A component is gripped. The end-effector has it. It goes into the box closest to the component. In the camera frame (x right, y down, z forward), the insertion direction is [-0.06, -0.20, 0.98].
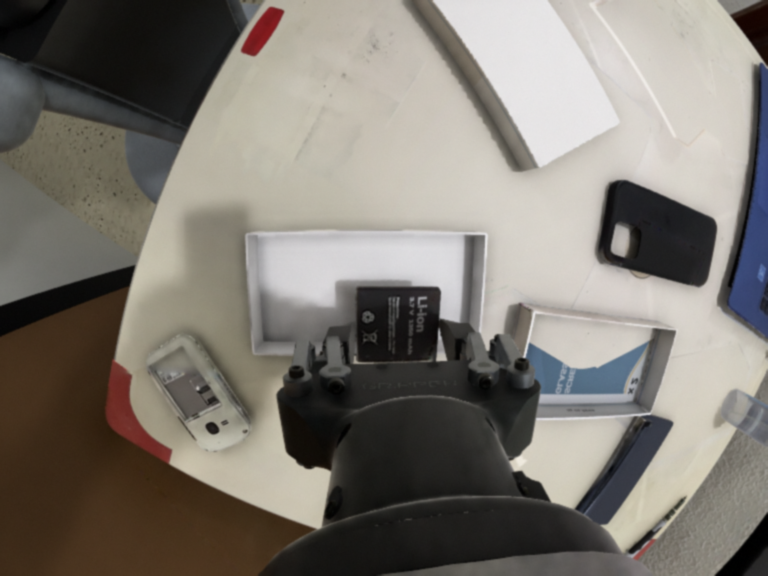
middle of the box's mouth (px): (366, 295)
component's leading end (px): (396, 323)
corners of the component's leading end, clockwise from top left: (355, 285), (440, 286), (434, 358), (356, 358)
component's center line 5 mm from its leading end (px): (397, 326)
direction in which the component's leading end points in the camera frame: [-0.01, -0.30, 0.95]
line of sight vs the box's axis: 12.5°
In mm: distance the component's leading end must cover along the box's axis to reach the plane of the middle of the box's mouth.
Can't tell exactly when looking along the axis: probably 0 to 11 mm. A look from the side would settle it.
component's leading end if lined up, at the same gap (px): (366, 298)
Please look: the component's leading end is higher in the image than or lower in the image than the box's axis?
lower
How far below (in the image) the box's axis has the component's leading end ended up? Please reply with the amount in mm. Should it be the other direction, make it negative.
17.0
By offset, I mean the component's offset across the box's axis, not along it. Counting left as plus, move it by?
19.4 mm
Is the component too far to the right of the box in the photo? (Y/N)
Y
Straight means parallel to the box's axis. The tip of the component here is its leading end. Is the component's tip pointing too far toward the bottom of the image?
No
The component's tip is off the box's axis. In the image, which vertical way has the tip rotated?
Up
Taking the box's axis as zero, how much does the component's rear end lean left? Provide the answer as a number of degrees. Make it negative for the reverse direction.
2.8
